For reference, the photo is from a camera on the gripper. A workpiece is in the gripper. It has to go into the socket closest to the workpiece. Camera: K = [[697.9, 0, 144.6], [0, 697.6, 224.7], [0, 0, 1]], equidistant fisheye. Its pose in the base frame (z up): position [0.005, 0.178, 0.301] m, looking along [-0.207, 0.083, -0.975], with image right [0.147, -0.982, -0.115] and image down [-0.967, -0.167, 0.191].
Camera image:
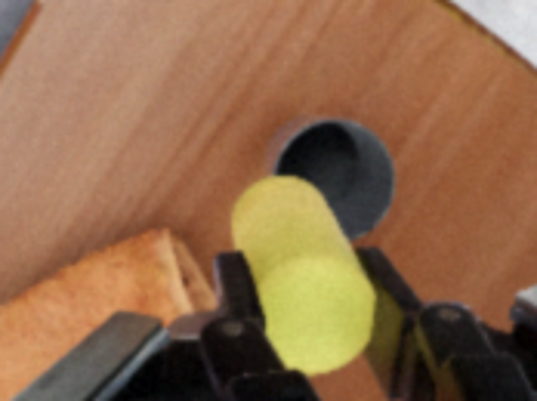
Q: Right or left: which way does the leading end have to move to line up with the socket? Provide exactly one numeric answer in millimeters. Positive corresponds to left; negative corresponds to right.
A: -21.4
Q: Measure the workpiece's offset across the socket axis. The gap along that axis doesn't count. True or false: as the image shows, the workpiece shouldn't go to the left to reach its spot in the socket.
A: True
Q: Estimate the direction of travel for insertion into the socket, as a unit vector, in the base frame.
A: [0.00, 0.00, -1.00]
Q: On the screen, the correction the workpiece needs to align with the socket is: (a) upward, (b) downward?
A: (a) upward
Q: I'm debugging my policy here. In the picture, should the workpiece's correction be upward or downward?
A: Upward
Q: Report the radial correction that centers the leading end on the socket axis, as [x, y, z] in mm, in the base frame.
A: [11.2, -19.9, 0.0]
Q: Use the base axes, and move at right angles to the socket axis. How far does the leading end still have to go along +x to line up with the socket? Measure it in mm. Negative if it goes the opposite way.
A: +11.2
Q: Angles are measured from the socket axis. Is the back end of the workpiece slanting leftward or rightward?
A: It slants rightward.
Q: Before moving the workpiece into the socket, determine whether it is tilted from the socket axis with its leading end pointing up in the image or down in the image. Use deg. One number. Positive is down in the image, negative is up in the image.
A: -10
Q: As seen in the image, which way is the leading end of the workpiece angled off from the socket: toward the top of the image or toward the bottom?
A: top
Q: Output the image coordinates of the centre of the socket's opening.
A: (334, 182)
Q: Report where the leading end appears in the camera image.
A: (280, 222)
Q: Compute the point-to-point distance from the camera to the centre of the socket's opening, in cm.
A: 24.4 cm
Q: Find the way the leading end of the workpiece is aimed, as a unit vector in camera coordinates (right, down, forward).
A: [0.05, -0.37, 0.93]
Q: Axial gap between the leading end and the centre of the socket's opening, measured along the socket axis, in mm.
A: Can't tell exactly from nearly end-on: probably 22 to 47 mm. A side view would settle it.
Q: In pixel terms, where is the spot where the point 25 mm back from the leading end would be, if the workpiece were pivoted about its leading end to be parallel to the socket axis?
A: (287, 240)
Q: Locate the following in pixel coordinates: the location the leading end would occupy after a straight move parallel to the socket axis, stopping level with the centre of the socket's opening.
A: (273, 203)
